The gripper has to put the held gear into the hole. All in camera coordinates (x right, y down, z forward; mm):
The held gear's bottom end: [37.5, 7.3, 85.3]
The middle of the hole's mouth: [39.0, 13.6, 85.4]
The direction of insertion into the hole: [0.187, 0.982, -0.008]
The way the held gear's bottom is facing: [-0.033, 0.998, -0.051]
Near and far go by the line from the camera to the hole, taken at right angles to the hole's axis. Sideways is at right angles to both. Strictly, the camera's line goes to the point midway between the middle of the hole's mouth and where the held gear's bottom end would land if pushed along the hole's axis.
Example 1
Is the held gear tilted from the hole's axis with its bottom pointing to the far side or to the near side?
near side

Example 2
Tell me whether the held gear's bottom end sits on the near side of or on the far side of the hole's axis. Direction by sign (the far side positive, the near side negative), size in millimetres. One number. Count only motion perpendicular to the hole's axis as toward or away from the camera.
-0.3

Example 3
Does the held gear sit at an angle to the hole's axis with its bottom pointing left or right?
left
